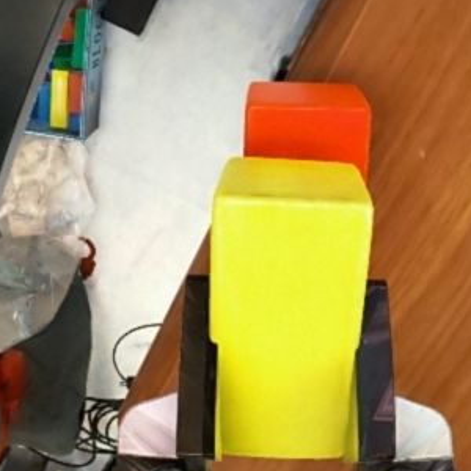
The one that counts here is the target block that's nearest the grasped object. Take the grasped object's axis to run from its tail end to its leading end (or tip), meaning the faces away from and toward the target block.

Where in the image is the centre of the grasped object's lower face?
(284, 281)
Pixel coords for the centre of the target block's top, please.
(303, 226)
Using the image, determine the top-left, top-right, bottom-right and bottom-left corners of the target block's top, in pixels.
(242, 103), (372, 107), (354, 328), (242, 328)
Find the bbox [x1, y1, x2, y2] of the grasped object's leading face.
[221, 154, 357, 386]
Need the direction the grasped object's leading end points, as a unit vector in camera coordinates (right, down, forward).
[-0.05, -0.16, 0.98]
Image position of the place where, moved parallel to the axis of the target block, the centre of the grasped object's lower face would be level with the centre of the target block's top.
(284, 264)
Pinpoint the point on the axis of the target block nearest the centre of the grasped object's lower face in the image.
(304, 241)
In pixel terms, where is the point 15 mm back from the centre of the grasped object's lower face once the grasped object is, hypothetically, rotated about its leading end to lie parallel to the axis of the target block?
(286, 315)
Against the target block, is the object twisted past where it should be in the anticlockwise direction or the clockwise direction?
clockwise
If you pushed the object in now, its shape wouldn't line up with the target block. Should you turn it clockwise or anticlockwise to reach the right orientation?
Turn it anticlockwise.
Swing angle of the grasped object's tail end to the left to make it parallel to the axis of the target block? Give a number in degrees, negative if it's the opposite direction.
-1
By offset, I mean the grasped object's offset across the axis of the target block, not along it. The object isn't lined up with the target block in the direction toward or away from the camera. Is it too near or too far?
Too far
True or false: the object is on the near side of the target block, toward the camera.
False
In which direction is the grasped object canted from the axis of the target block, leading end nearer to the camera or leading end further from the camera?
Further
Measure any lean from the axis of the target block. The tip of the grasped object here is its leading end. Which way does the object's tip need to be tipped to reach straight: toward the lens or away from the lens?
Toward the lens, by 4°.
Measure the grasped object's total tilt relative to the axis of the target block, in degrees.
4 degrees
